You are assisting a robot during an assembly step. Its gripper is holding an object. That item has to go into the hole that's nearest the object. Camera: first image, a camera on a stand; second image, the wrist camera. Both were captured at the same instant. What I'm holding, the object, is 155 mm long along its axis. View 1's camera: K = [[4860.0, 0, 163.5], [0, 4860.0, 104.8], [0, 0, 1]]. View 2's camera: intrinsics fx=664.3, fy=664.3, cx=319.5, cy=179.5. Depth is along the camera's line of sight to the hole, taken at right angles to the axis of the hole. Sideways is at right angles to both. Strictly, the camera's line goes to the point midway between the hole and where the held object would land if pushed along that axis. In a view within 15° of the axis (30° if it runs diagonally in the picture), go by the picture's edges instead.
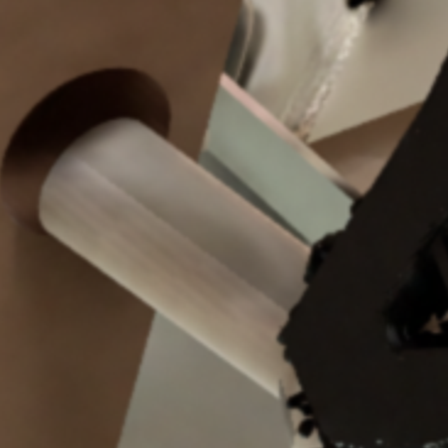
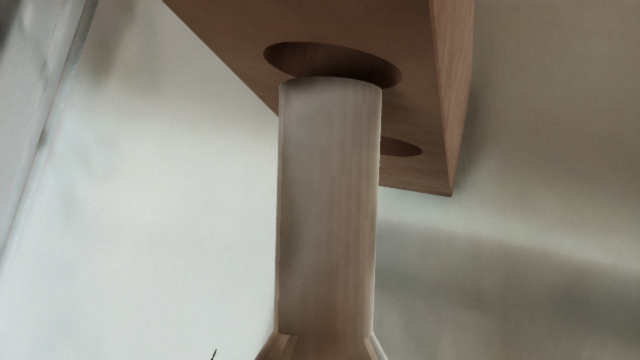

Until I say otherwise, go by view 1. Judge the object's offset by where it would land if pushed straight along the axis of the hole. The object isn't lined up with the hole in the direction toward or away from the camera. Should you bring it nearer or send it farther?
Nearer
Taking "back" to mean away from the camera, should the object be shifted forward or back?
forward
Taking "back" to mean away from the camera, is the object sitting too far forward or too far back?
too far back
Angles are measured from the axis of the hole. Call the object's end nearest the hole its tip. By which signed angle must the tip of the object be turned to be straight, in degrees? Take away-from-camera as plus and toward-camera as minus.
+7°
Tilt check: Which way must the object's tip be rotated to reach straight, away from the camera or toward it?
The tip must be rotated 7° away from the camera.
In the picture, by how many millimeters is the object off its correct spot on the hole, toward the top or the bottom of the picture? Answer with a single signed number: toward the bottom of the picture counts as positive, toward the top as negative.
+1.5 mm
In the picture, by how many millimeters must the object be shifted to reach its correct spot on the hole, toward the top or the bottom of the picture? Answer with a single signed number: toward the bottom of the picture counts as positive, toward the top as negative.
-1.5 mm
